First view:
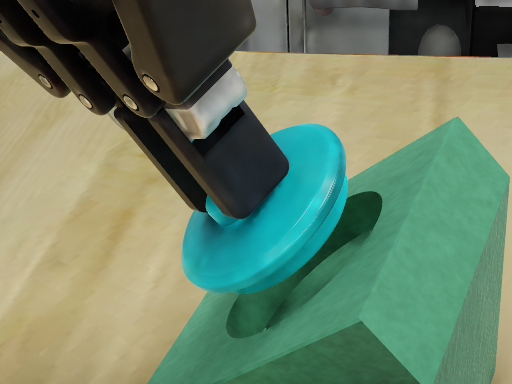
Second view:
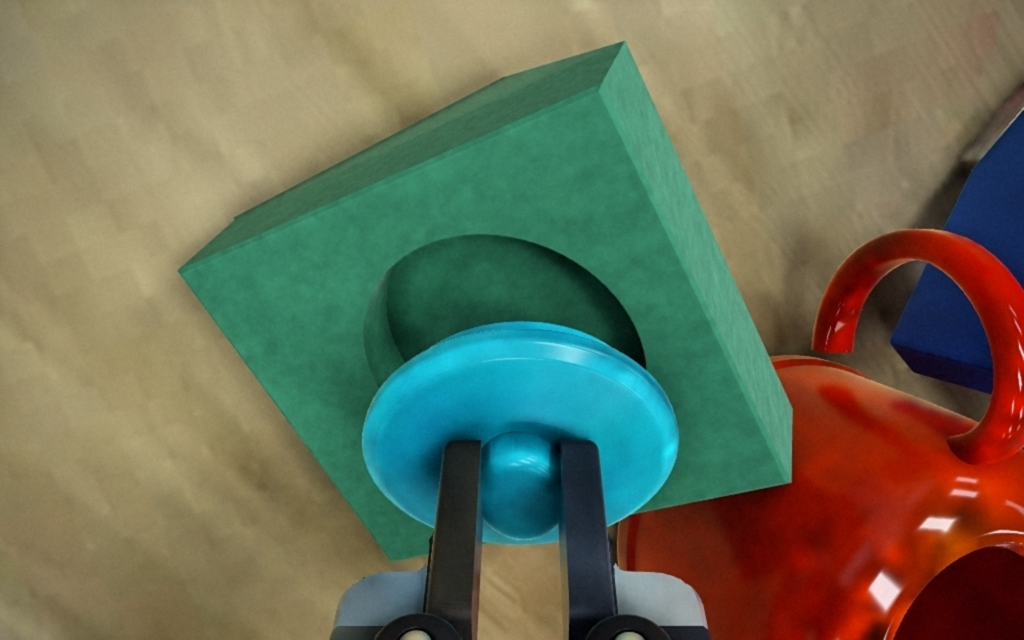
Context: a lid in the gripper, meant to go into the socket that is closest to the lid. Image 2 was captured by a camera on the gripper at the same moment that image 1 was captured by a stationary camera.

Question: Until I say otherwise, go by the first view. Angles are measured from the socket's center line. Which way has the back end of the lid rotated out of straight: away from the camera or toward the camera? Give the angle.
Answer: Toward the camera, 17°

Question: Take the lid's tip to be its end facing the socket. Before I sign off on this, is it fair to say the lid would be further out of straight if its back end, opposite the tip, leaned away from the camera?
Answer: No

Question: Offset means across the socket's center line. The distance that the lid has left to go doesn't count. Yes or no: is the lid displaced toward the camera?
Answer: Yes

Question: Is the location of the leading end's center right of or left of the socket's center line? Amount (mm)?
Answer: Right, 2.8 mm

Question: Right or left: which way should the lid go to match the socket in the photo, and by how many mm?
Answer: Left, 2.8 mm
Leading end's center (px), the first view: (280, 224)
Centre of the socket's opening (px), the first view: (302, 262)
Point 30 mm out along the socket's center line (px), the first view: (232, 188)
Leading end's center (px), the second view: (519, 412)
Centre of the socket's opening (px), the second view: (500, 363)
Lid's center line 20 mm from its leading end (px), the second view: (519, 498)
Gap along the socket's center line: 14.7 mm
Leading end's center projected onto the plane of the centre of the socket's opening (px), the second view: (537, 367)
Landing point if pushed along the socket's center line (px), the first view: (314, 261)
